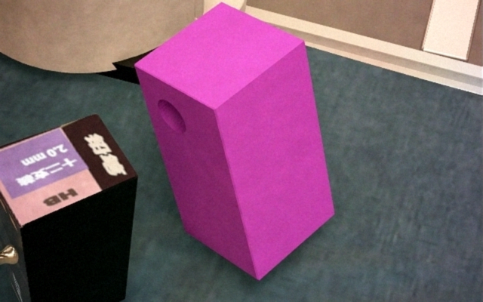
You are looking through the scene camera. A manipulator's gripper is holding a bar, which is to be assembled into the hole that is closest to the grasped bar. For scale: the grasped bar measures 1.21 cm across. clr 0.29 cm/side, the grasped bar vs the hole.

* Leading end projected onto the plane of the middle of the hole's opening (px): [177, 129]
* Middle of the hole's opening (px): [171, 116]
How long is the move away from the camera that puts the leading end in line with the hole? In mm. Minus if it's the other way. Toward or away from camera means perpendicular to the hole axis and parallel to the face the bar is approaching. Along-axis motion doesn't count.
-3
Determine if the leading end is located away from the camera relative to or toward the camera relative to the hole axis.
Away
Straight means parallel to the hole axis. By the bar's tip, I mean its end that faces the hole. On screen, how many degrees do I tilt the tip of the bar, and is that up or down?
20°, up
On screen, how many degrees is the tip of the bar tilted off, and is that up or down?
20°, down
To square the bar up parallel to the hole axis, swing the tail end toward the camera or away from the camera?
Away
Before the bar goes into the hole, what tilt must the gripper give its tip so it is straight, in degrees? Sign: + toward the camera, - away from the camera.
+10°
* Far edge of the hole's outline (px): [165, 121]
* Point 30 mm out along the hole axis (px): [120, 155]
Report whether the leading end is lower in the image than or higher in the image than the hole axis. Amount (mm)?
Lower, 6 mm
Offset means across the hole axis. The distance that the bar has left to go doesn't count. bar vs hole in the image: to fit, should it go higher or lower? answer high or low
high
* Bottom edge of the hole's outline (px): [184, 132]
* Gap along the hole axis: 91 mm
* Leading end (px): [15, 253]
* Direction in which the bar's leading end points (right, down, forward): [0.80, -0.22, 0.57]
